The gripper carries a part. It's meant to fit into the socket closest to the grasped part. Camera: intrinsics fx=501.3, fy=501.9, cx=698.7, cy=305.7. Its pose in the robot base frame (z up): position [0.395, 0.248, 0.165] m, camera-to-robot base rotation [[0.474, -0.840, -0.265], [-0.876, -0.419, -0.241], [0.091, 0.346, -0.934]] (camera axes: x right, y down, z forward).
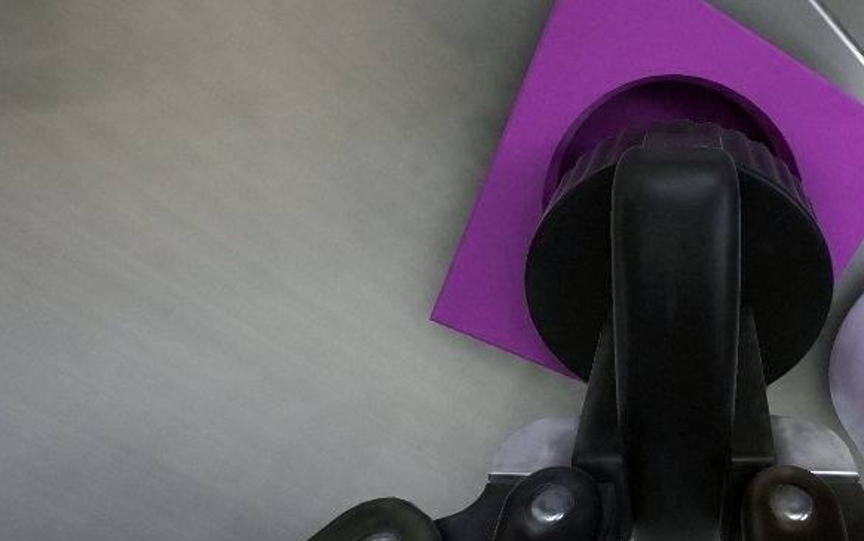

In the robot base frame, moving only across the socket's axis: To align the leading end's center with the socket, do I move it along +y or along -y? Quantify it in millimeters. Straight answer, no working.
5 mm +y
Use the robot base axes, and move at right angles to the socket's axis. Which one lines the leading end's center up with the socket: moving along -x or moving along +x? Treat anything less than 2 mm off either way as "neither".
+x
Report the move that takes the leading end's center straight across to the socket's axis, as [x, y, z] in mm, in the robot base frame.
[6.7, 4.7, 0.0]
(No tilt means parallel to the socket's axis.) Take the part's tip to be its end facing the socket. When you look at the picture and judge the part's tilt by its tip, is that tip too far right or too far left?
The tip is too far right.
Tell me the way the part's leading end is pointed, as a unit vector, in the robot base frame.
[0.28, 0.07, -0.96]
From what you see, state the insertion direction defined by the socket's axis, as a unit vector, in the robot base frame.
[0.00, 0.00, -1.00]
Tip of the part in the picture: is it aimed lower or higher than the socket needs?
higher
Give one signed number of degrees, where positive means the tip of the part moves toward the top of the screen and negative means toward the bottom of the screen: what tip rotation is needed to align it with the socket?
-16.3
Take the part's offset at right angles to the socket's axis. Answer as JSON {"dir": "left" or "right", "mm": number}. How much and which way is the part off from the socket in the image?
{"dir": "right", "mm": 1}
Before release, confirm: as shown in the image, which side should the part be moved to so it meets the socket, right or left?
Left
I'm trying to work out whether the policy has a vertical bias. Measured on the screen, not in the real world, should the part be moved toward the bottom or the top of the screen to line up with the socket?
Top
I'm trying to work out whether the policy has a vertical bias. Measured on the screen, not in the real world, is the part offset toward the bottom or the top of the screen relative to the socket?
Bottom
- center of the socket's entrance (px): (676, 218)
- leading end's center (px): (682, 256)
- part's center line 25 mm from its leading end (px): (680, 317)
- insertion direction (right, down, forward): [-0.09, -0.35, 0.93]
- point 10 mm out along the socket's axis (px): (678, 225)
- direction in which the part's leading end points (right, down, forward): [-0.01, -0.60, 0.80]
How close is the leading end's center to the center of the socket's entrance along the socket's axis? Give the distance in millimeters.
Can't tell exactly from nearly end-on: roughly 0 to 14 mm. A side view would settle it.
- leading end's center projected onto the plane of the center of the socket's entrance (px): (680, 247)
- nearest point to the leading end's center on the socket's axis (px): (678, 225)
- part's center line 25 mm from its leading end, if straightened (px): (689, 287)
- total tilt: 16.9 deg
